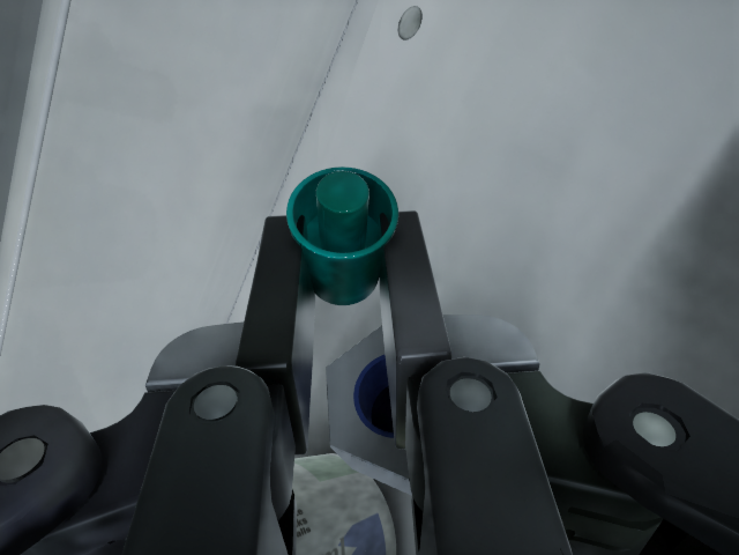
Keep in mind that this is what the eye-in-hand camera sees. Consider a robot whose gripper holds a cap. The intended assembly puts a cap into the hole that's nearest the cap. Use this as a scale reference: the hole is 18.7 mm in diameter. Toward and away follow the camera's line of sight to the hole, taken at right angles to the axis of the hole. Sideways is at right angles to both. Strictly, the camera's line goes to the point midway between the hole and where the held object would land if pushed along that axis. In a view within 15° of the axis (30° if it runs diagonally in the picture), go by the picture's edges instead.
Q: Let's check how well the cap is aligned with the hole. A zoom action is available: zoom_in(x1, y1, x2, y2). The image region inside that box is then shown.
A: zoom_in(160, 130, 540, 510)
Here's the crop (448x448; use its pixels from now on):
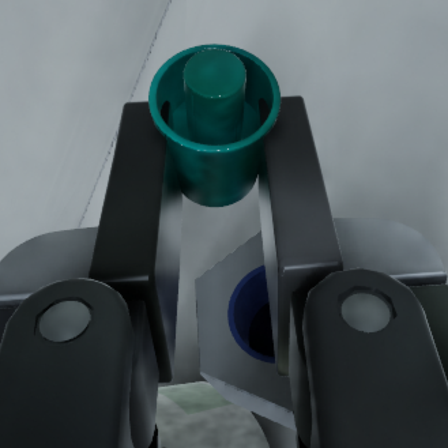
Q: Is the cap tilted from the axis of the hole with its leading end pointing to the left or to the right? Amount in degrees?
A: Left, 11°
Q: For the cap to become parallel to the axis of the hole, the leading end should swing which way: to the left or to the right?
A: Right
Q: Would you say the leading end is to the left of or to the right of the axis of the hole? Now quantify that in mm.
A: Left, 1 mm
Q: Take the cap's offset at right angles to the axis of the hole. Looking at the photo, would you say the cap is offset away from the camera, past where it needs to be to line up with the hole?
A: Yes
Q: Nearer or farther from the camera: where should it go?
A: nearer
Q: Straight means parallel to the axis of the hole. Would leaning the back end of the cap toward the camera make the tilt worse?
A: Yes
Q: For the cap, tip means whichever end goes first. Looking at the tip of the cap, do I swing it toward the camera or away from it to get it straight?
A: Toward
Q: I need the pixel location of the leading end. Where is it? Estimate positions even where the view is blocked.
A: [215, 169]
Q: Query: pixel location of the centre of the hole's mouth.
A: [278, 310]
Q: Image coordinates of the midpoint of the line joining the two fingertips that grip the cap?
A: [217, 151]
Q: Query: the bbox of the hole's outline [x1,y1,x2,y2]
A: [233, 267, 325, 357]
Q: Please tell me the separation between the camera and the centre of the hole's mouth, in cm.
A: 12.2 cm
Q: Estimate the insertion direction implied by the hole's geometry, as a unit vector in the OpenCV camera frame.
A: [0.19, 0.53, 0.83]
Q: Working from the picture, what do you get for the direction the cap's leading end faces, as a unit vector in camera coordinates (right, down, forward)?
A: [-0.04, 0.47, 0.88]
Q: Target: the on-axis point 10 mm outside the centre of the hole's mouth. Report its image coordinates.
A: [271, 292]
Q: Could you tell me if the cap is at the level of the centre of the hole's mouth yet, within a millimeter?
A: No
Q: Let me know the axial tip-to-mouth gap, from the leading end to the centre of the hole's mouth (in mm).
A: 29 mm
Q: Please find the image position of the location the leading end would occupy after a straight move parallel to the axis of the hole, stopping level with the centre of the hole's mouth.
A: [245, 240]
